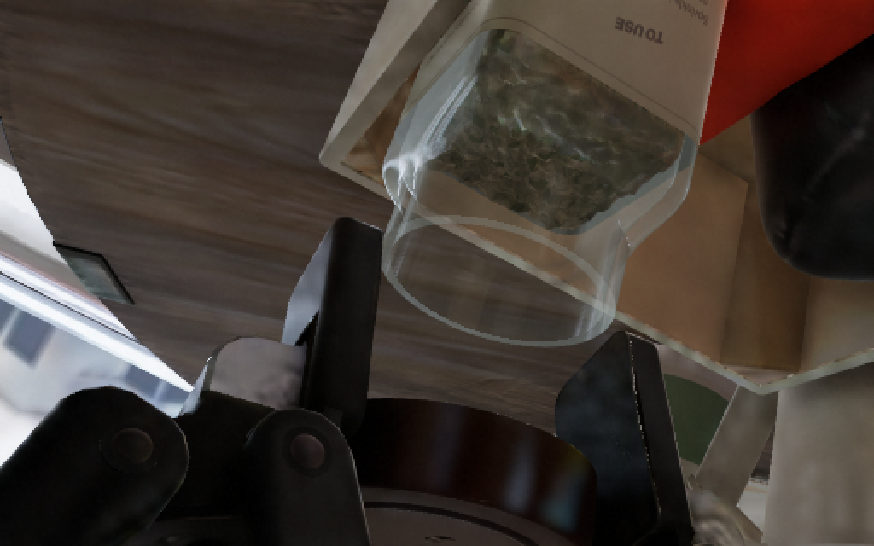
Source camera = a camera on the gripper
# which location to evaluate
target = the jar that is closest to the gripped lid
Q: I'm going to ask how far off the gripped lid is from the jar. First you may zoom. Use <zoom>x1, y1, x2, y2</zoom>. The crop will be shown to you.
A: <zoom>220, 16, 750, 546</zoom>
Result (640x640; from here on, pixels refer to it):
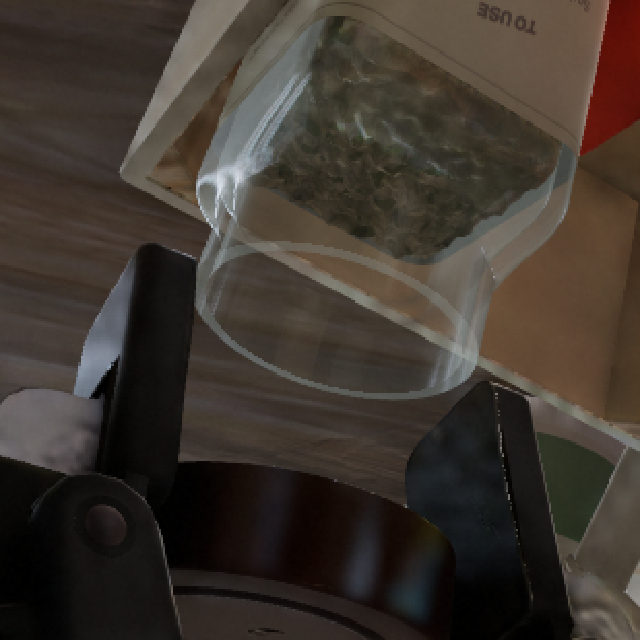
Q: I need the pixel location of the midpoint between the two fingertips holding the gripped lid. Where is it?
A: [311, 348]
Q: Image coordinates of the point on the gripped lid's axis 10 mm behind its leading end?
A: [262, 614]
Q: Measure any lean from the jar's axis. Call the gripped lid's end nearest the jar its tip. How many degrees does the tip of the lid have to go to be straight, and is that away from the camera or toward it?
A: 1.8°, toward the camera
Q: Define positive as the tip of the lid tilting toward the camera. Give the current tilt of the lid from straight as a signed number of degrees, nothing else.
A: -1.8
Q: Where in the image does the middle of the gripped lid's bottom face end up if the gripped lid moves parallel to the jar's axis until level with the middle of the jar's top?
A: [332, 349]
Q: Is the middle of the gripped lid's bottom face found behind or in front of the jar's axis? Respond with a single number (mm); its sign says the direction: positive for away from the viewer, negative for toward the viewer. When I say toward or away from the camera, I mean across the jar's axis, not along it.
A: 5.8
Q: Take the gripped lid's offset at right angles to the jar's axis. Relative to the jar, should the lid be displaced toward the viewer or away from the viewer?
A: Toward the viewer
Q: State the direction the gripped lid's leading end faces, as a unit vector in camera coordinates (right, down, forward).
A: [0.17, -0.85, 0.50]
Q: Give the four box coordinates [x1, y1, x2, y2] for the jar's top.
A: [192, 241, 478, 399]
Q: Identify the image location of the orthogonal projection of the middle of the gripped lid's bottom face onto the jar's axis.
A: [274, 519]
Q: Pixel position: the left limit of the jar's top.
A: [190, 286]
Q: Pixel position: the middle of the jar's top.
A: [331, 327]
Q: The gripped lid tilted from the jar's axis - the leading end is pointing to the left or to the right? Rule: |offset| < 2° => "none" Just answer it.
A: Left
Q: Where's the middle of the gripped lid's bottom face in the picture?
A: [276, 535]
